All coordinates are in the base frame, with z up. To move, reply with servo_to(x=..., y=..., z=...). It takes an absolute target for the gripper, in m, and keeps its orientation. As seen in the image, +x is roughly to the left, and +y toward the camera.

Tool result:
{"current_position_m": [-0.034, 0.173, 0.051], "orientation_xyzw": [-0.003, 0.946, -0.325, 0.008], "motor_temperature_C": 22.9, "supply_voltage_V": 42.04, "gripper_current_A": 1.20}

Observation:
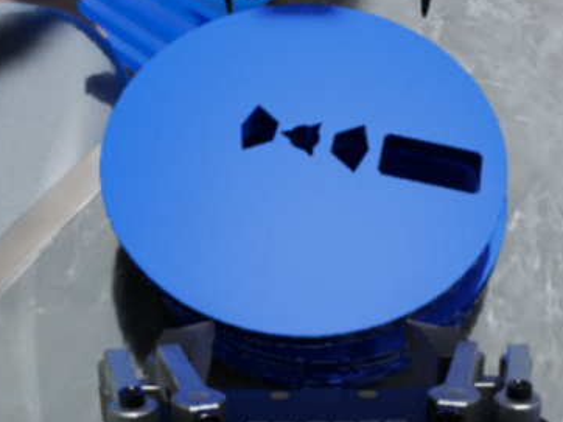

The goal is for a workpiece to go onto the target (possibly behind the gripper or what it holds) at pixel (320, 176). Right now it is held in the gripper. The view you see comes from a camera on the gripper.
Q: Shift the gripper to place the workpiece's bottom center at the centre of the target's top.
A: servo_to(x=-0.042, y=0.174, z=0.034)
